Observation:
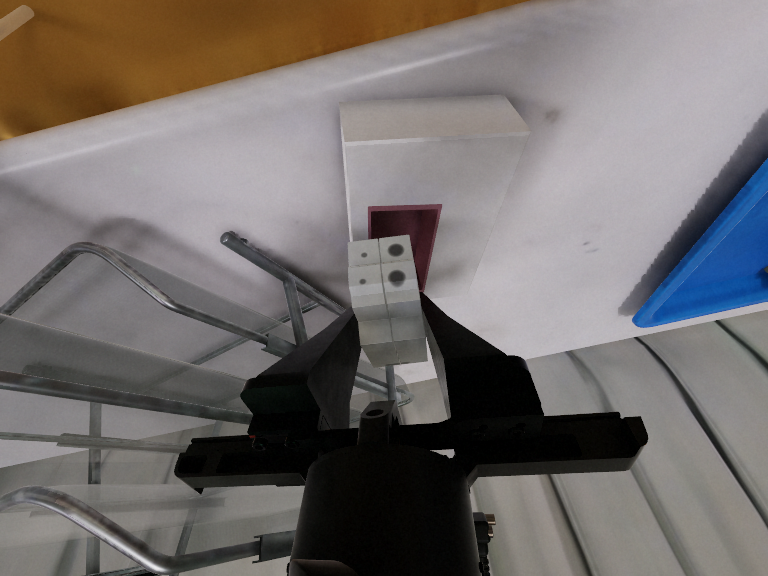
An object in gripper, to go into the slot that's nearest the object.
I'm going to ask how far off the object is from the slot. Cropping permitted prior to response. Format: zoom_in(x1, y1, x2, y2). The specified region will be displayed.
zoom_in(220, 140, 480, 400)
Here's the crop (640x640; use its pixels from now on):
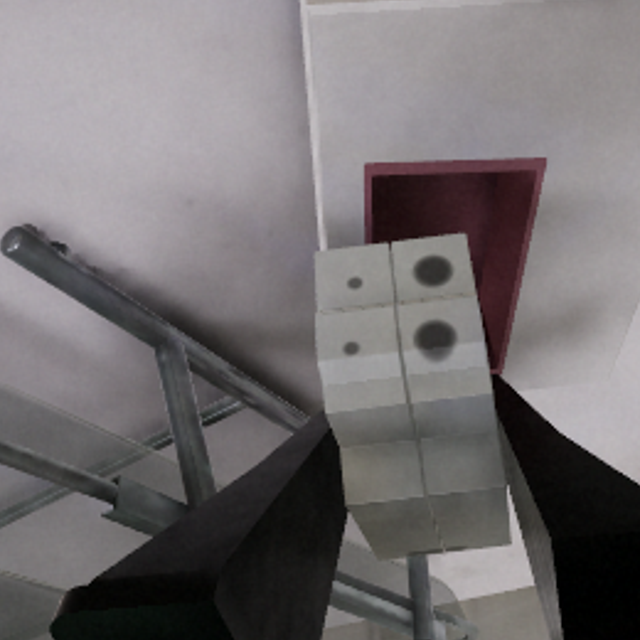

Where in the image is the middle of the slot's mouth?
(444, 287)

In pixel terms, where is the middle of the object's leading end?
(410, 326)

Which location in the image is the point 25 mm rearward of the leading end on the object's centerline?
(421, 415)

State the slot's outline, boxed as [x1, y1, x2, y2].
[371, 162, 539, 382]

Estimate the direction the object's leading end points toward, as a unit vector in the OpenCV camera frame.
[-0.10, -0.85, 0.52]

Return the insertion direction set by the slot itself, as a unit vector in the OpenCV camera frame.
[-0.15, -0.80, 0.58]

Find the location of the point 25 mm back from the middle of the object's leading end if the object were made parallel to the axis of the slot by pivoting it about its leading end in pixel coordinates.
(427, 411)

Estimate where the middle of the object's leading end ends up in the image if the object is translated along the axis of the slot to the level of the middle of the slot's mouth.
(402, 287)

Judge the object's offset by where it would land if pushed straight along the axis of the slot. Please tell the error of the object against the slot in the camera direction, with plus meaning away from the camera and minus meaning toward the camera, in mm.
-4 mm

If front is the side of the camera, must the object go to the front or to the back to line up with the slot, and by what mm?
To the back, 4 mm.

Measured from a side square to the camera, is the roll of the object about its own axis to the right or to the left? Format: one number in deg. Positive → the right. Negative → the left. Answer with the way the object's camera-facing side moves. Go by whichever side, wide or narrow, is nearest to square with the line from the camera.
-3.9

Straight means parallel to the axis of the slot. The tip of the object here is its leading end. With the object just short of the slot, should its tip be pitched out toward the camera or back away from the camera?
Back away from the camera

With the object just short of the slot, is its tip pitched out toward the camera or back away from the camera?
Out toward the camera

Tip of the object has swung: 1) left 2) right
2

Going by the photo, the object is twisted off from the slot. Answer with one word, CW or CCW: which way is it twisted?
CCW
